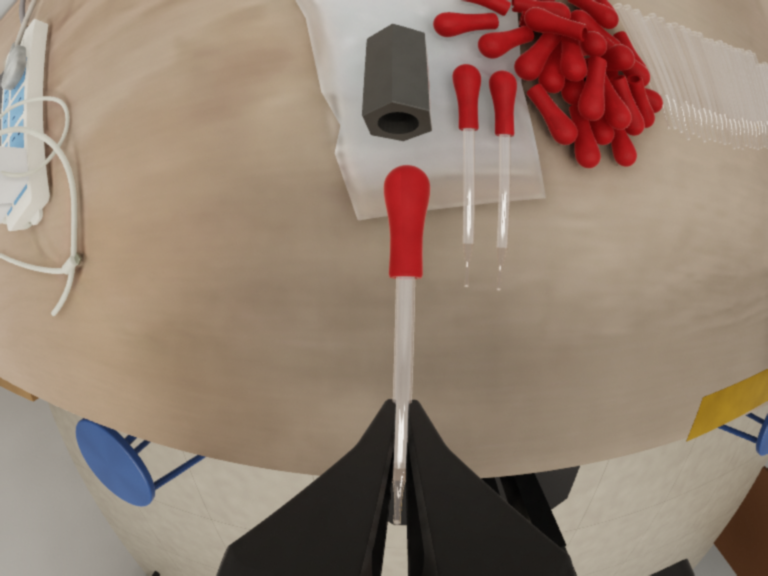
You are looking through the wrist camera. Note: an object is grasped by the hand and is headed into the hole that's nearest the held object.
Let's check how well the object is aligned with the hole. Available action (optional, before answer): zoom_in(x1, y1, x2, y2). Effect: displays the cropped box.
zoom_in(210, 0, 610, 400)
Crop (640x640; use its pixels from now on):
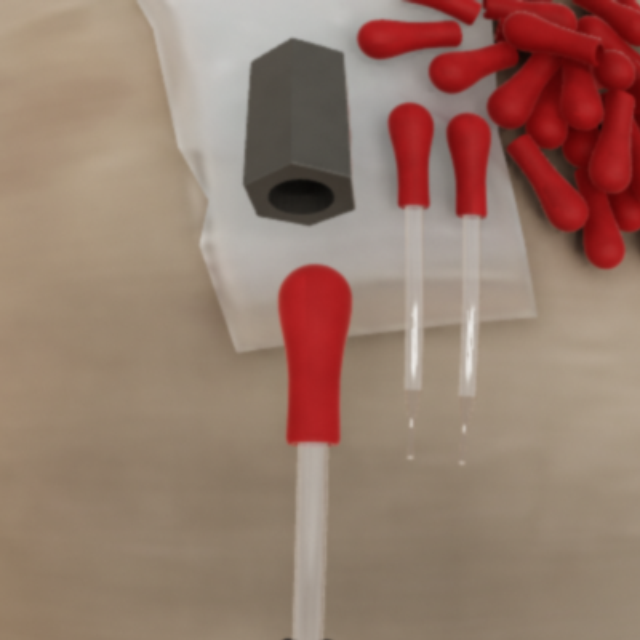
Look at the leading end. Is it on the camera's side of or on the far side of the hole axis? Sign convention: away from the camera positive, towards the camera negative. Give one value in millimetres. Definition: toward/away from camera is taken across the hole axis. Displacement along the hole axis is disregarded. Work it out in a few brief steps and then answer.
Leading end at [315, 267], hole at [301, 197]
Gap along the axis ≈ 24.1 mm
Pushed straight in, it lands at [314, 175]
Its miss has a component of 22.0 px towards the camera
Scale that way ≈ 2.31 px/mm
Offset = 22.0 / 2.31 = 9.5 mm
So: -9.5
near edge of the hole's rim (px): [300, 179]
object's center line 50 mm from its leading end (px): [311, 508]
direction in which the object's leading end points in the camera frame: [0.03, -1.00, 0.09]
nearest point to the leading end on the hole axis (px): [300, 285]
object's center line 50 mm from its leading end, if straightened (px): [314, 508]
